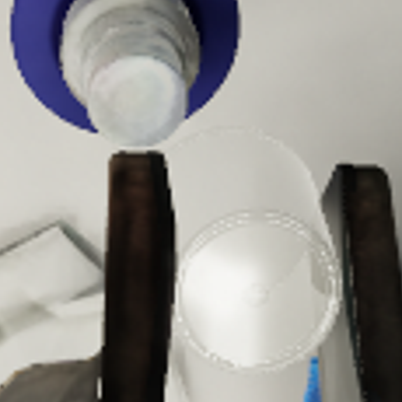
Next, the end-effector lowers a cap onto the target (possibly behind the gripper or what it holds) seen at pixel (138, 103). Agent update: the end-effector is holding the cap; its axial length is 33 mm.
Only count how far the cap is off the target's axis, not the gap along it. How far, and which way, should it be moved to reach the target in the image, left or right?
10 mm left

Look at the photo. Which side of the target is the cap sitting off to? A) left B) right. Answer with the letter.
B

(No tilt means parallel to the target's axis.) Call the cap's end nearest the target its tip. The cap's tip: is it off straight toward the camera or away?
Away, by 8°.

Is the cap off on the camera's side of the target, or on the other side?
the other side

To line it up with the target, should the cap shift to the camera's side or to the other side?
the camera's side
